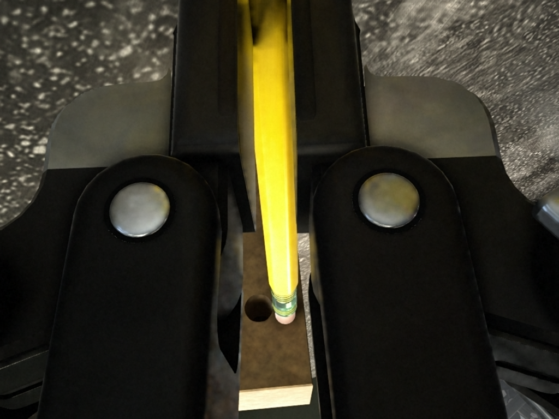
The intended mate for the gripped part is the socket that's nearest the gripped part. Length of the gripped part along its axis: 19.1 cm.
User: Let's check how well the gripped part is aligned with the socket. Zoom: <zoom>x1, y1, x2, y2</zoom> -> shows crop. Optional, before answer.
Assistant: <zoom>200, 250, 360, 410</zoom>
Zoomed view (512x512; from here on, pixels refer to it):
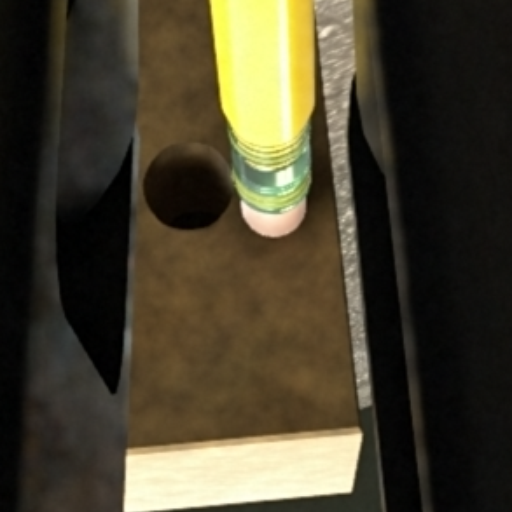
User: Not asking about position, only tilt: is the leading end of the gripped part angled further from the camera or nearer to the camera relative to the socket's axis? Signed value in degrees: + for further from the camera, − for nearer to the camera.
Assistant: -5
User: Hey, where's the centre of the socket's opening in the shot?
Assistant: (188, 185)
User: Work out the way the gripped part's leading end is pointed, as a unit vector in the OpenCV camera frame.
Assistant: [0.03, 0.52, 0.85]
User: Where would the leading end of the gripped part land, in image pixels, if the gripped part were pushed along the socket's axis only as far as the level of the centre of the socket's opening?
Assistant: (274, 213)
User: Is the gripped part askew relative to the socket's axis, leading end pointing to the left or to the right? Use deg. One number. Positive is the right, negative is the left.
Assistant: 0
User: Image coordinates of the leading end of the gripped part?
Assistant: (274, 208)
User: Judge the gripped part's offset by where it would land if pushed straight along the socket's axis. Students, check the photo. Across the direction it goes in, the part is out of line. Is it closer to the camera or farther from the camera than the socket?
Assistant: Closer
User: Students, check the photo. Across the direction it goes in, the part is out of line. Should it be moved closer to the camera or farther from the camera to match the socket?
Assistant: Farther
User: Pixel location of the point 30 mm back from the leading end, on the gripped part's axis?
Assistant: (266, 77)
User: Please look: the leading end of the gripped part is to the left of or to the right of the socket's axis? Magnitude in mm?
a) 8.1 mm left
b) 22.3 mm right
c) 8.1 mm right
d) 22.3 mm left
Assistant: c
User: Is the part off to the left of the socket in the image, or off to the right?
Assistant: It's off to the right.
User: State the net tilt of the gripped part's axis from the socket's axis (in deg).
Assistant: 5°
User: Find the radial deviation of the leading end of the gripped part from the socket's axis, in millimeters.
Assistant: 8.9 mm
